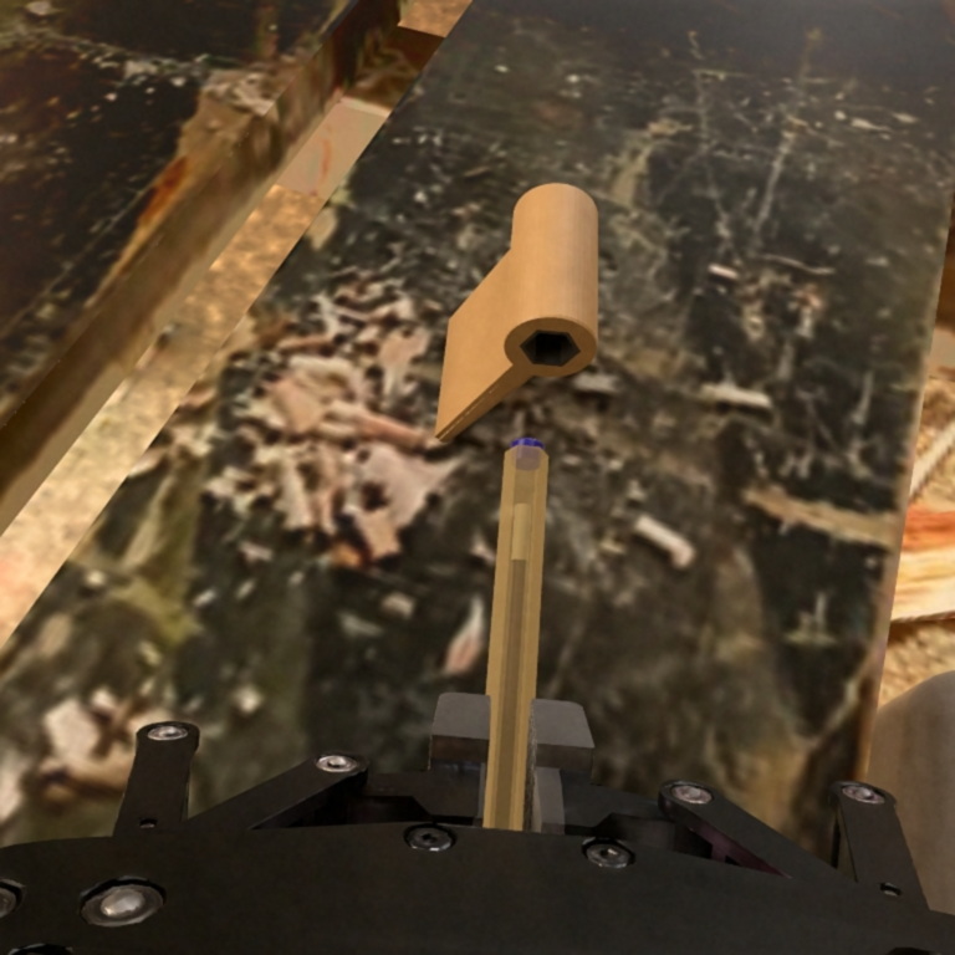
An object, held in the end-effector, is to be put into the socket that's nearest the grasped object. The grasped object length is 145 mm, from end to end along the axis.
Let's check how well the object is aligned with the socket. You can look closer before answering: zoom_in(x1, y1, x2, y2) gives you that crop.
zoom_in(360, 260, 780, 680)
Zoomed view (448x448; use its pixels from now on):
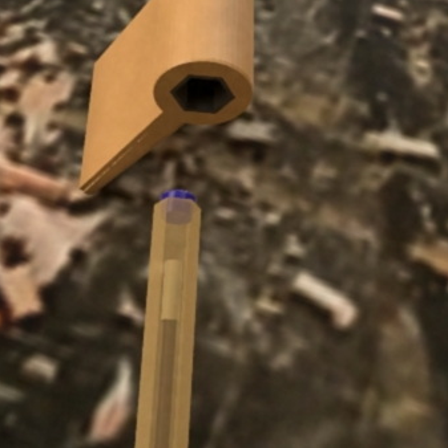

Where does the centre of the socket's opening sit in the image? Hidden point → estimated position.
(202, 94)

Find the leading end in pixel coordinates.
(178, 196)

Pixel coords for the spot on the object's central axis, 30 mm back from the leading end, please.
(166, 371)

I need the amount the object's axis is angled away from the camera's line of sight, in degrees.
63 deg

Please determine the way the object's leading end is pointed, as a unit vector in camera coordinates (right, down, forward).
[0.09, -0.91, 0.41]

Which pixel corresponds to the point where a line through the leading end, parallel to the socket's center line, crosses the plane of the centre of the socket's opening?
(183, 109)

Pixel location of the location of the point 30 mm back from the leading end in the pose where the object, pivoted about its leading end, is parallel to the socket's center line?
(169, 363)

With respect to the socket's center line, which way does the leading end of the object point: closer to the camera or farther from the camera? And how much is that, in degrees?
Closer, 7 deg

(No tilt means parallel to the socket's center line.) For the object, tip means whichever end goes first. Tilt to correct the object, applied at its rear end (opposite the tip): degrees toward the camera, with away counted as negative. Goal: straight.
7°

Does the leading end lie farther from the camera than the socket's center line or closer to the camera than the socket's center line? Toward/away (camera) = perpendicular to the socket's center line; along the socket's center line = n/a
Farther

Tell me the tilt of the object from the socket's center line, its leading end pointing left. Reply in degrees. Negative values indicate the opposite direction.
-1

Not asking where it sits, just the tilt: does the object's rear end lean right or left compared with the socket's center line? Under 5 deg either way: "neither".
neither
